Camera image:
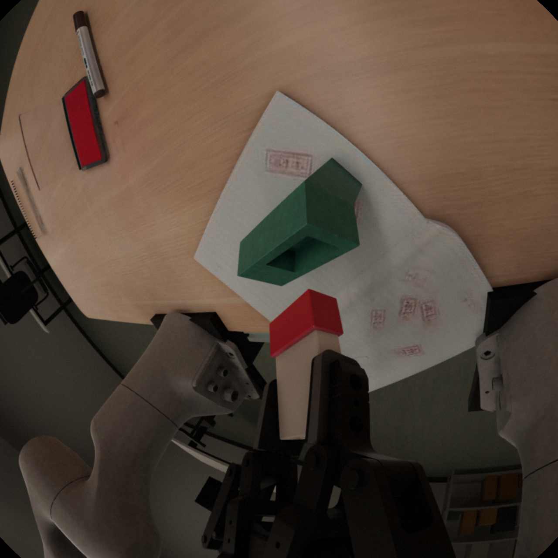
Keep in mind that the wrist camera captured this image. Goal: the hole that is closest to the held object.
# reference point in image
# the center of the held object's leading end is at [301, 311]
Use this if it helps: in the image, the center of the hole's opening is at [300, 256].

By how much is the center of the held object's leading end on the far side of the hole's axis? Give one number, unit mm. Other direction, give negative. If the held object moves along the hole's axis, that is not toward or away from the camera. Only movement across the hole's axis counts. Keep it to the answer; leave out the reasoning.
0
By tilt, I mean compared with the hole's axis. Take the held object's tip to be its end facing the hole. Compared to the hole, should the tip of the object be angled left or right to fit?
Right.
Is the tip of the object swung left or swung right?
It's swung left.
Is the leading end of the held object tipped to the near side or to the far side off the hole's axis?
far side
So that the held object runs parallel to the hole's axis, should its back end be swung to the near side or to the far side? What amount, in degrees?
far side, 18°
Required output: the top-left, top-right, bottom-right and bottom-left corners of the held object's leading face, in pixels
[268, 323], [308, 287], [337, 297], [295, 330]
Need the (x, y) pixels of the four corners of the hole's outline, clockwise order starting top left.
[265, 264], [307, 235], [340, 248], [295, 272]
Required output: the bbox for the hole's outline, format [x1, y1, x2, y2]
[265, 235, 340, 272]
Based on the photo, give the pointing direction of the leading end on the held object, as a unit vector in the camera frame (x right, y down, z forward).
[-0.05, -0.77, 0.63]
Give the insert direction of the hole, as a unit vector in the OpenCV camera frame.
[0.01, -0.93, 0.37]
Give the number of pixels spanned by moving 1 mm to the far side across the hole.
0.8
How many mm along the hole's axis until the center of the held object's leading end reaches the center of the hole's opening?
32 mm
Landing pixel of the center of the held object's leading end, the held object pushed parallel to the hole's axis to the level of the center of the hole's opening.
[300, 257]
